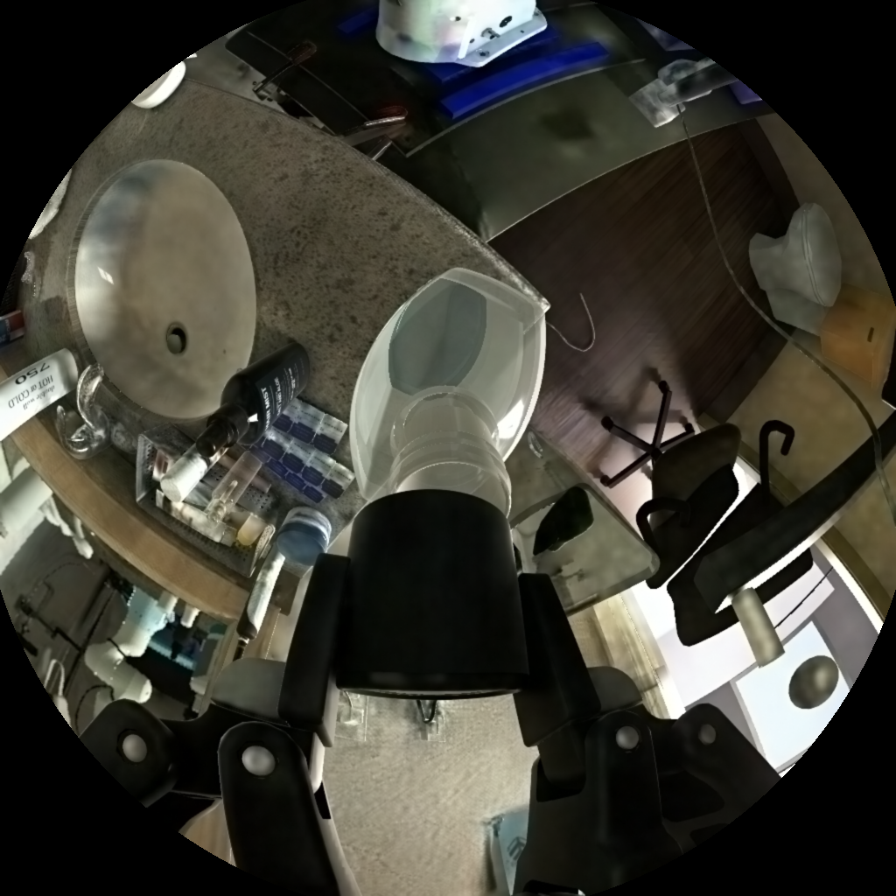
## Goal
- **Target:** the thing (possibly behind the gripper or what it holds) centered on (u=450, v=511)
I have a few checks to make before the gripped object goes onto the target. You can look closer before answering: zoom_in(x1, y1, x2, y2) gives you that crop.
zoom_in(240, 400, 630, 790)
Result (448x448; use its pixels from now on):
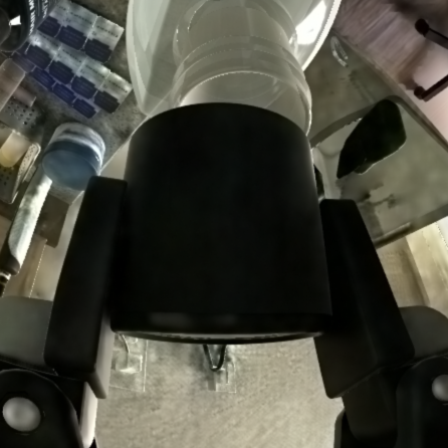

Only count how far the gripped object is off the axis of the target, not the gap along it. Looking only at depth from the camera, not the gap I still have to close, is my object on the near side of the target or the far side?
It's on the far side.

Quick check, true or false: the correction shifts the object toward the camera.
True

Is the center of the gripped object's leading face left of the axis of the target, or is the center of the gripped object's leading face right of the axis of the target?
Left

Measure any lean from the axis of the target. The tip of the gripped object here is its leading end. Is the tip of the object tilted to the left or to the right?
The tip is tilted to the right.

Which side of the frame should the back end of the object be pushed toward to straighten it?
Right

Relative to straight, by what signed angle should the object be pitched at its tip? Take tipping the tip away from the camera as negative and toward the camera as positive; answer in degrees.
-12.4°

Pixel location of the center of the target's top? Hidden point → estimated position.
(241, 127)

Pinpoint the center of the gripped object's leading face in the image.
(219, 157)

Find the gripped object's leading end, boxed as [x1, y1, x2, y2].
[129, 100, 310, 195]

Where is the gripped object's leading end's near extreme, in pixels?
(212, 99)

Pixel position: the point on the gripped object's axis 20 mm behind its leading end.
(219, 240)

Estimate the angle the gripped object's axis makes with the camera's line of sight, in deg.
58.8

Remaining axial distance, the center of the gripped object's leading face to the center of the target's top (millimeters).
7 mm

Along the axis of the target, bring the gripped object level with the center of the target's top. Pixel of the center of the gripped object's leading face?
(219, 136)
